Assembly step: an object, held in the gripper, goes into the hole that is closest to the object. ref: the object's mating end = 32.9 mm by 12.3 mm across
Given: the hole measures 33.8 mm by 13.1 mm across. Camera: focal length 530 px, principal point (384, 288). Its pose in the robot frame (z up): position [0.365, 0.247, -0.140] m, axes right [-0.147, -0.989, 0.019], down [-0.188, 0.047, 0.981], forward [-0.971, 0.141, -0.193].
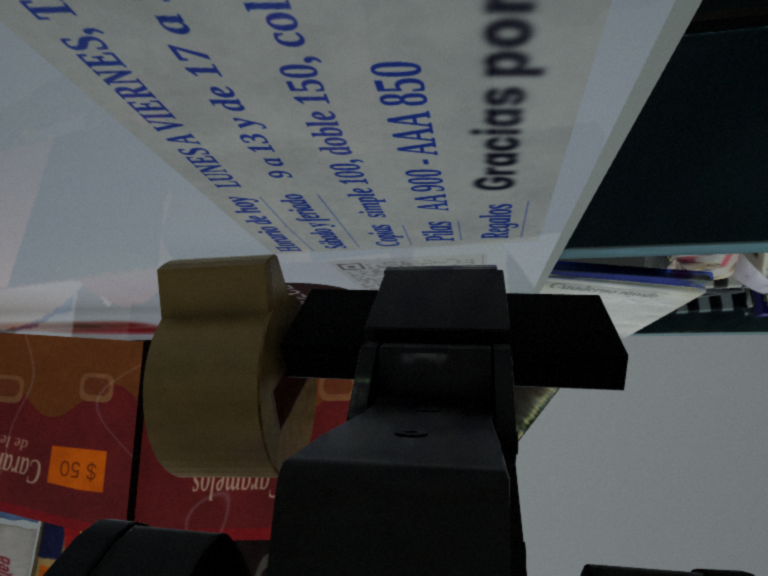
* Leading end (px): (298, 330)
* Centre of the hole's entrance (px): (293, 382)
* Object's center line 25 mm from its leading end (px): (373, 332)
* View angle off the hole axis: 72°
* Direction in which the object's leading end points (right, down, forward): [-0.99, -0.01, 0.17]
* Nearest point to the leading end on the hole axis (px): (298, 382)
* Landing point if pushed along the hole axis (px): (293, 330)

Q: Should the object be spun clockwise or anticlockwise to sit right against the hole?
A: clockwise

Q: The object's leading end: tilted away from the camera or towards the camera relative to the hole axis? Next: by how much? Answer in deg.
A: 1° away

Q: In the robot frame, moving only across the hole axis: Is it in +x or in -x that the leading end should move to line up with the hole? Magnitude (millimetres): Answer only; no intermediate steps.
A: 0 mm

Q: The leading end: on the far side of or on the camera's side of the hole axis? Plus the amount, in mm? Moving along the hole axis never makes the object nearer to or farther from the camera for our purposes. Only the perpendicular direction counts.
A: 1 mm to the far side

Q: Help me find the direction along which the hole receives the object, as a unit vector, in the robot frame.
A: [0.00, 1.00, 0.00]

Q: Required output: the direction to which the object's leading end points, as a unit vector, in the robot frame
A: [-0.02, 1.00, -0.06]

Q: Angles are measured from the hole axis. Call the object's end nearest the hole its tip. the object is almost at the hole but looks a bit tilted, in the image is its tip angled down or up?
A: its tip is angled up.

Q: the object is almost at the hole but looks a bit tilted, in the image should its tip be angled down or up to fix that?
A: its tip should be angled down.

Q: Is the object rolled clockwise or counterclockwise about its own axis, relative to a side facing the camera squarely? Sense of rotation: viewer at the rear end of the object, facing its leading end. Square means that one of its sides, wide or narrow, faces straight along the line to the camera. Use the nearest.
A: Counterclockwise

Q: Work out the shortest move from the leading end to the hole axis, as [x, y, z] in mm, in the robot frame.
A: [0.1, 0.0, 16.9]

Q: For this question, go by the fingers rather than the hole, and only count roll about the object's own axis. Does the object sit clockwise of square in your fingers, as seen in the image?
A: No

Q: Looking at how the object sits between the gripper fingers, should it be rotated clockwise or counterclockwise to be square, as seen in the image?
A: Clockwise
